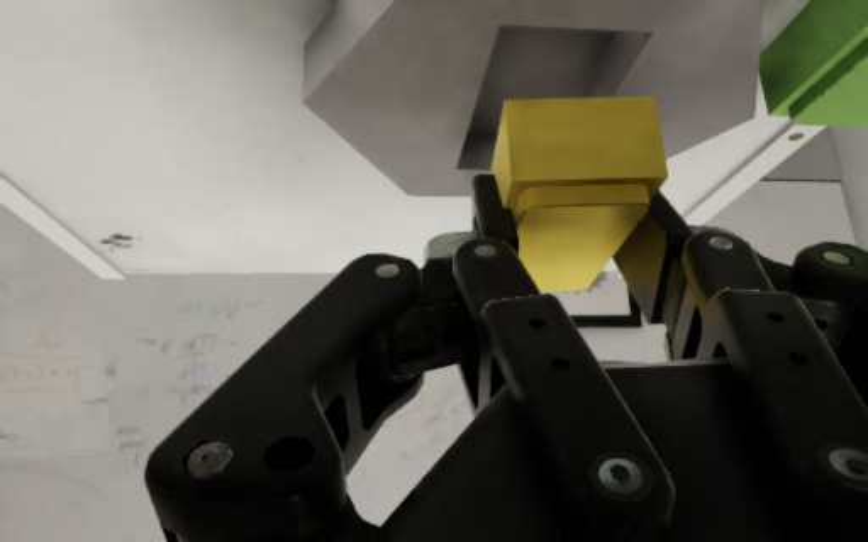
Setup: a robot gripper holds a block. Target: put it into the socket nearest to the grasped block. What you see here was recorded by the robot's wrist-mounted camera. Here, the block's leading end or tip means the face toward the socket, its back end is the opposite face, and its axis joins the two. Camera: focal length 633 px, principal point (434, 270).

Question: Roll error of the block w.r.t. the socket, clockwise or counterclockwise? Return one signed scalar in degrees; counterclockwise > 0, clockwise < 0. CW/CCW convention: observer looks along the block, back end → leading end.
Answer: 5.7
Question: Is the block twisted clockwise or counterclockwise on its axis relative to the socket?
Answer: Counterclockwise
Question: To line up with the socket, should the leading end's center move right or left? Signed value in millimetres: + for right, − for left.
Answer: -2
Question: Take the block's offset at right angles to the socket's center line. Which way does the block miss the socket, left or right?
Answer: right
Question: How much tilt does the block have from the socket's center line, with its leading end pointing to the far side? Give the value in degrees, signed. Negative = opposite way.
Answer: 0.7
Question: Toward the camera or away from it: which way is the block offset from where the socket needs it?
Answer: Toward
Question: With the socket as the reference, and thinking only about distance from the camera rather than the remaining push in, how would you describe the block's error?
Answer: Closer to the camera than the target
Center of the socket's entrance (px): (538, 112)
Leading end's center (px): (551, 170)
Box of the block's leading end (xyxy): [480, 95, 655, 222]
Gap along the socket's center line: 21 mm
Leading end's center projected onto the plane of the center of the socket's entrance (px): (544, 100)
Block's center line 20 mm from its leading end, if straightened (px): (559, 242)
